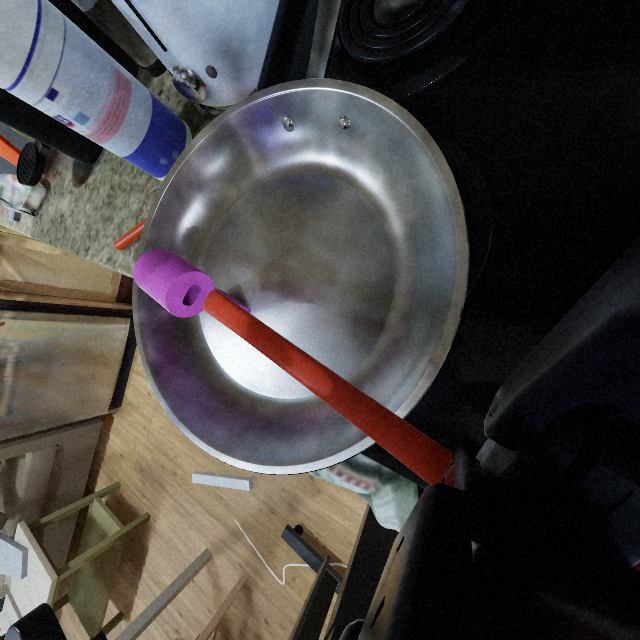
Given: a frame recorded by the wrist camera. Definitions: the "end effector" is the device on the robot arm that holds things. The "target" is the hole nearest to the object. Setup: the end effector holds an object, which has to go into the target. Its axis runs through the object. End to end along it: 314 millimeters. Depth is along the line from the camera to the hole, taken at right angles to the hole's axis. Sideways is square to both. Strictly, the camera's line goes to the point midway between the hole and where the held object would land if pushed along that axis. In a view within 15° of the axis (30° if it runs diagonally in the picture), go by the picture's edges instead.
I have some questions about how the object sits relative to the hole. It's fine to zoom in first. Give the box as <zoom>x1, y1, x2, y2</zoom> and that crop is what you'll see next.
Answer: <zoom>160, 230, 290, 360</zoom>
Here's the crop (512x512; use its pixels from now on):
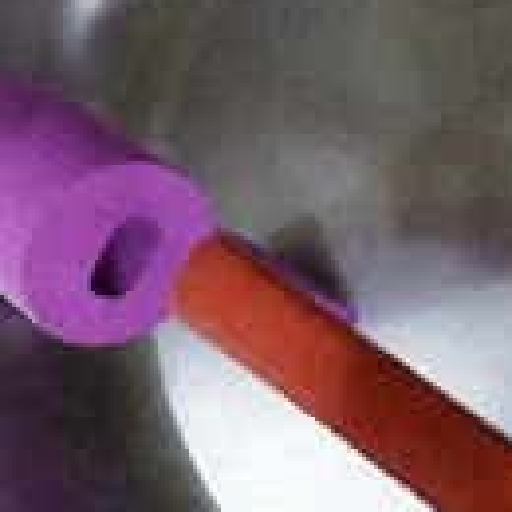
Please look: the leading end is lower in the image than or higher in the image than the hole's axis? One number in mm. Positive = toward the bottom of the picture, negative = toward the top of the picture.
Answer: -5.2
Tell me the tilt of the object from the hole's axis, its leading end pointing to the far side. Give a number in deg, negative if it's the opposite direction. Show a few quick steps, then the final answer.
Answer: If it were straight, the object would be seen about 45° from end-on
It's seen about 35° from end-on
Its rear end leans 45 - 35 = 10° to the near side, so its leading end points to the far side
Answer: +10
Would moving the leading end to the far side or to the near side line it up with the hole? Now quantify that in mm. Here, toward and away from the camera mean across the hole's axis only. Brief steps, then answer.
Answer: Leading end at (191, 270), hole at (126, 257)
Gap along the axis ≈ 21.2 mm
Pushed straight in, it lands at (122, 219)
Its miss has a component of 28.2 px to the near side
Scale that way ≈ 4.41 px/mm
Offset = 28.2 / 4.41 = 6.4 mm
Answer: Far side, 6.4 mm
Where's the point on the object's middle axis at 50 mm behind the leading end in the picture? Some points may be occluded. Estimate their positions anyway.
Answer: (357, 389)
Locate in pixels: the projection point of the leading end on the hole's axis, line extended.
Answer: (194, 307)
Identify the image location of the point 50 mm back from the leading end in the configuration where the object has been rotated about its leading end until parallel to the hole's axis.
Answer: (385, 409)
